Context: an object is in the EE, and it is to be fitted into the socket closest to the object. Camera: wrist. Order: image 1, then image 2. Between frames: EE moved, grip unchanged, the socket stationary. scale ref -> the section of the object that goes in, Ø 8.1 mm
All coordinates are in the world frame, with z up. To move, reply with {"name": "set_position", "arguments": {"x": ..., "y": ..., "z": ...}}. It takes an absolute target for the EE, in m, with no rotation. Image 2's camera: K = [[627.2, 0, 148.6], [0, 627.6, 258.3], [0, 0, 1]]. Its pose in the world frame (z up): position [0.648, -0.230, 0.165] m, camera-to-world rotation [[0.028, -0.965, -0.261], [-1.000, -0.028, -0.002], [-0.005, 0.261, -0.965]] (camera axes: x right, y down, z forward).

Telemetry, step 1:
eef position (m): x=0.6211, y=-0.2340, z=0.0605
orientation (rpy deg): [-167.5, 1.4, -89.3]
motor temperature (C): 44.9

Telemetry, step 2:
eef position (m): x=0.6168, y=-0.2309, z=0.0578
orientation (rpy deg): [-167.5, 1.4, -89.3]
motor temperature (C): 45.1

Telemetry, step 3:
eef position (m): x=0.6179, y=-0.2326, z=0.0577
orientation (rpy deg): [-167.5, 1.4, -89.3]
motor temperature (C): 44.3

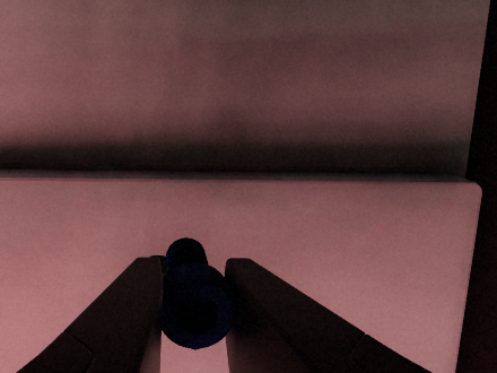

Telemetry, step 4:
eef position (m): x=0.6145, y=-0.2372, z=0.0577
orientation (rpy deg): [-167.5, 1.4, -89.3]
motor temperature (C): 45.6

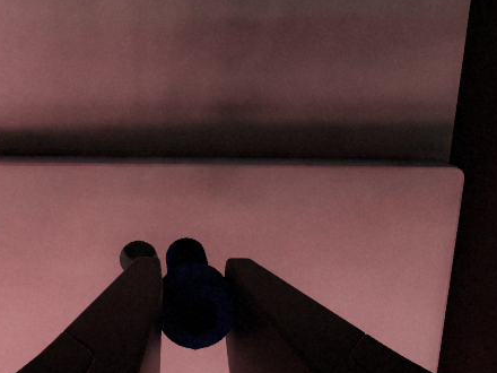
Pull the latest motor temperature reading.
45.6 C
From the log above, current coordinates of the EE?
x=0.6145, y=-0.2372, z=0.0577
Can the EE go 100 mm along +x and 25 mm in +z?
{"name": "set_position", "arguments": {"x": 0.7145, "y": -0.2372, "z": 0.0827}}
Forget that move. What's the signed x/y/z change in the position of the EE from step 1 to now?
x=-0.0066, y=-0.0032, z=-0.0028
